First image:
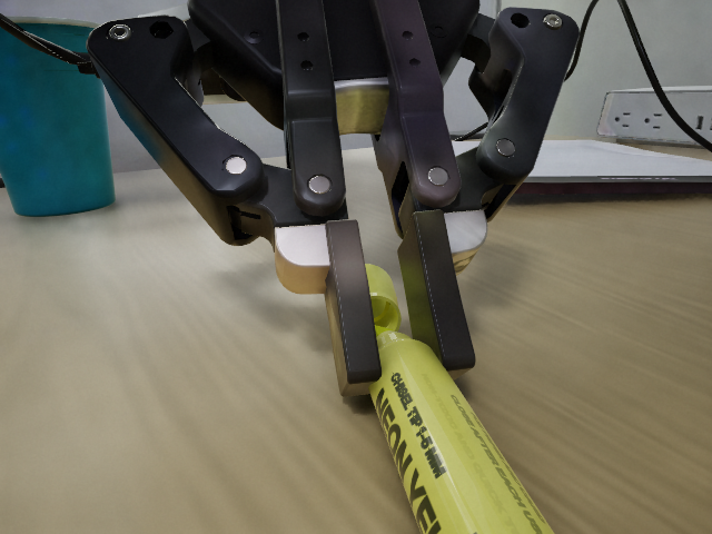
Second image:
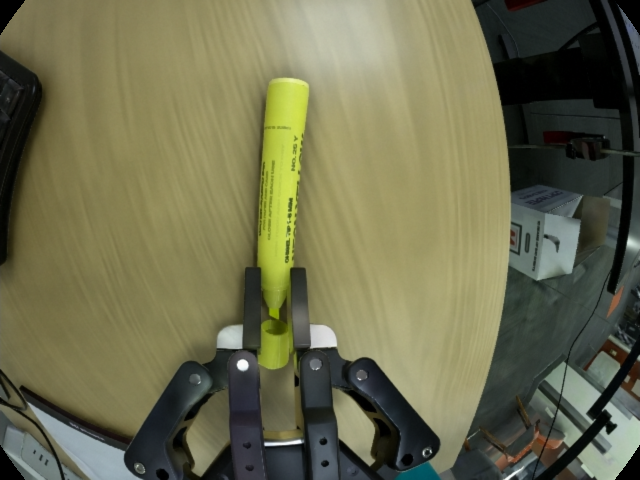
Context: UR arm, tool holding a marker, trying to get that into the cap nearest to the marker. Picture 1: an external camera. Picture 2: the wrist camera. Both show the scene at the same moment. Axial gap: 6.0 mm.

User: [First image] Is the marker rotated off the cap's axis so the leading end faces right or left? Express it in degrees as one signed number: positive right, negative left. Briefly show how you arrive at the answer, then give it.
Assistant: Leading end at [377, 329]
50 mm back along its center line: [438, 454]
If it were straight, that would be at [421, 452]
The difference has a component of 15.9 px right
At about 5.77 px/mm, that's 15.9 / 5.77 = 2.8 mm
Its tail end leans asin(2.8 / 50) = 3° that way, so its leading end points left
=> -3

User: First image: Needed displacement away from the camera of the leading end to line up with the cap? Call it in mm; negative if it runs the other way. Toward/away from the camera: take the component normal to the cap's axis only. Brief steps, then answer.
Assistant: The first image: leading end at [377, 329], cap at [374, 320]
The second image: leading end at [275, 318], cap at [274, 327]
Let g be the gap along the axis, d the offset away from the first image's camera, and s the offset to the right in the first image
s ≈ -0.1 mm
In the first image it looks 2.5 mm out along the axis: 0.43 g + 0.9 d = 2.5
In the second image it looks 4.8 mm out along the axis: 0.81 g + 0.55 d - 0.22 s = 4.8
Solving: g = 5.9 mm, d = -0.1 mm
=> 0.1
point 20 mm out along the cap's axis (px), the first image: [386, 355]
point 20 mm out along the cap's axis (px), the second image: [278, 294]
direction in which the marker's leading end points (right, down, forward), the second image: [-0.09, 0.96, 0.27]
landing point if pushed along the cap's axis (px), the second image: [275, 327]
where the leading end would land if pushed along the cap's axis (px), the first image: [374, 320]
